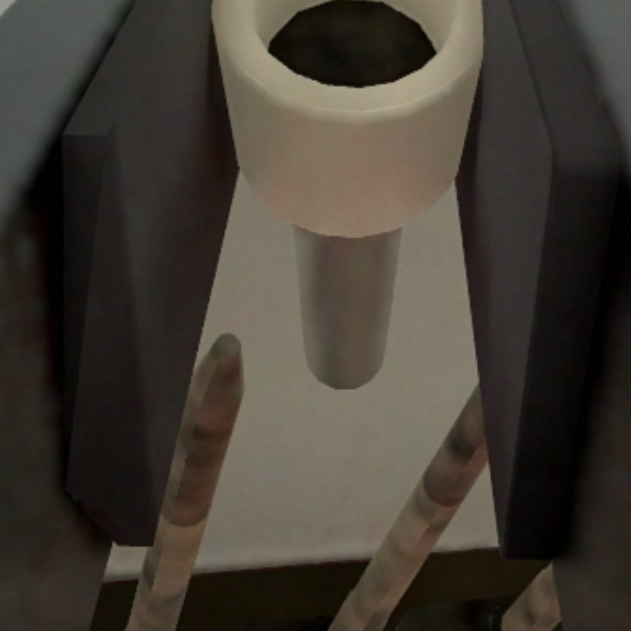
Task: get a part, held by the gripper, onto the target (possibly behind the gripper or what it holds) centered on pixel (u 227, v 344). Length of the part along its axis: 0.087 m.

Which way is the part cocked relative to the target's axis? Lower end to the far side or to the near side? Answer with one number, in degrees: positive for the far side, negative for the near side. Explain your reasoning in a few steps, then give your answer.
If it were straight, the part would be seen about 35° from end-on
It's seen about 17° from end-on
Its tail end leans 35 - 17 = 18° to the near side, so its lower end points to the far side
Answer: 18
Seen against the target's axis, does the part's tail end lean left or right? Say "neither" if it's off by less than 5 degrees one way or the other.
Left
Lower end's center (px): [345, 349]
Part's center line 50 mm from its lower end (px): [348, 204]
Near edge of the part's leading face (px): [334, 389]
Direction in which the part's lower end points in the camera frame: [-0.05, 0.55, 0.83]
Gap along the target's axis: 4.9 mm
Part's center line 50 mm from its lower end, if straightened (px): [441, 113]
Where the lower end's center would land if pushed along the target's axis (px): [337, 366]
